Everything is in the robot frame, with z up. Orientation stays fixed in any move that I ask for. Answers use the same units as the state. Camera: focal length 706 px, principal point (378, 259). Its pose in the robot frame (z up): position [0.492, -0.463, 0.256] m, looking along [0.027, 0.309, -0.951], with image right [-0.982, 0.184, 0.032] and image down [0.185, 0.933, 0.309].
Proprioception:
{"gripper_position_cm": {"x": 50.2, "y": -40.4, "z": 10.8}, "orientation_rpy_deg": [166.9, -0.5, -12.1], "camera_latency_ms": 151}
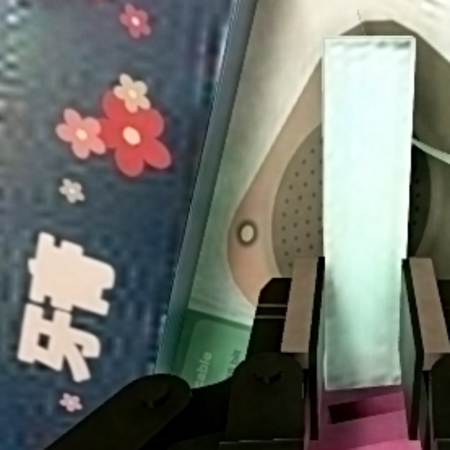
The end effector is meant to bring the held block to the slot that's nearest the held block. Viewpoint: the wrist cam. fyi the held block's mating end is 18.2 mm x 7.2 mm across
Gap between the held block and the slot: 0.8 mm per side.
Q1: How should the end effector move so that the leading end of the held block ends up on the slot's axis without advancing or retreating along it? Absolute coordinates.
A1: {"x": 50.2, "y": -40.4, "z": 11.0}

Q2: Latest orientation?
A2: [166.9, -0.5, -12.1]
